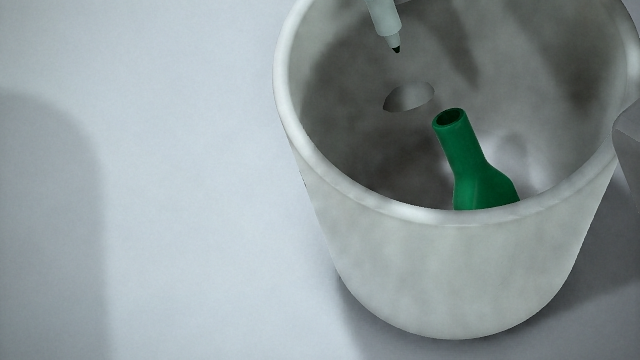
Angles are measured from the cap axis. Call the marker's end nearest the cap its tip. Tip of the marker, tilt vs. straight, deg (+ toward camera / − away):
-8°

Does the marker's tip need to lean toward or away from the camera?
It needs to lean toward the camera.

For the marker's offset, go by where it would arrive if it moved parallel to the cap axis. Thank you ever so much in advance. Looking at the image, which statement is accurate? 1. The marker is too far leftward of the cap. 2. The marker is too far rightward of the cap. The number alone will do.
1

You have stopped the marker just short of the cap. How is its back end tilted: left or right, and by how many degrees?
Right, 4°

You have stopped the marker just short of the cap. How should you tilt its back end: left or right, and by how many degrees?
Left, 4°

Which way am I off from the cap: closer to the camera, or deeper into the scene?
Closer to the camera.

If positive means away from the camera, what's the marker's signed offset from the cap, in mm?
-4 mm

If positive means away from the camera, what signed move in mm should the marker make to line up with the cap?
+4 mm
